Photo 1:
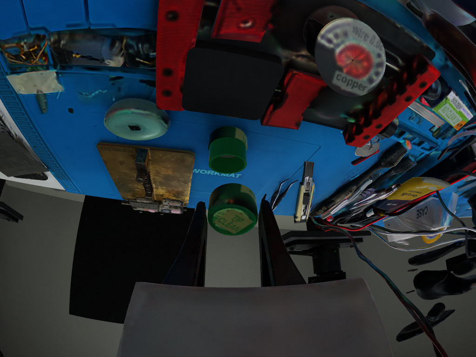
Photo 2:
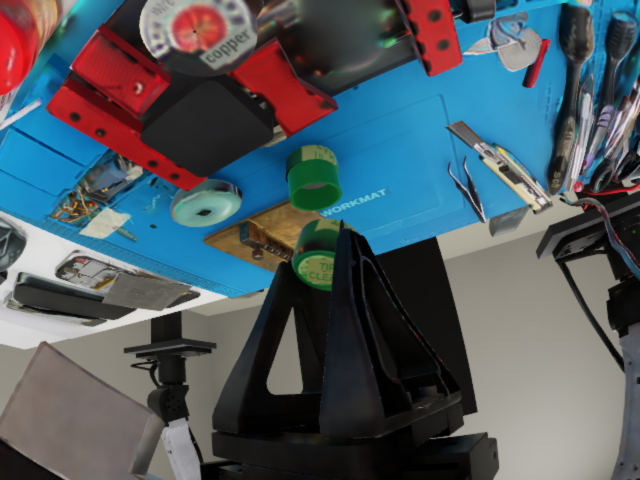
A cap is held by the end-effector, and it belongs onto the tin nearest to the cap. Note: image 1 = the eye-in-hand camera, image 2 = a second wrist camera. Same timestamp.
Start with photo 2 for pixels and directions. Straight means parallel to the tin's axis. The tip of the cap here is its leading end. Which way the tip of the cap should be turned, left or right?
It should be turned to the left.
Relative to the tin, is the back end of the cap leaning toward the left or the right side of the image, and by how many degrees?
Toward the left side, 16 degrees
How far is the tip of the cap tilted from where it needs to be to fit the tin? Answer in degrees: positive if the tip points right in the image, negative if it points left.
+16°
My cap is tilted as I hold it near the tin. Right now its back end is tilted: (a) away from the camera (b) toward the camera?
b
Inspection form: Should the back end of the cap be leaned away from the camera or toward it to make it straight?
The back end should be leaned 22° away from the camera.
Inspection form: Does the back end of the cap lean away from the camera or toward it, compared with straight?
The back end leans 22° toward the camera.
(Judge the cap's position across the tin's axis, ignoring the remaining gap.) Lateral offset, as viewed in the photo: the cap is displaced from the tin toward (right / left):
Right
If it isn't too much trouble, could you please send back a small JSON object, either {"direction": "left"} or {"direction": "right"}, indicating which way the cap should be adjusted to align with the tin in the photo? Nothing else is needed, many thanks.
{"direction": "left"}
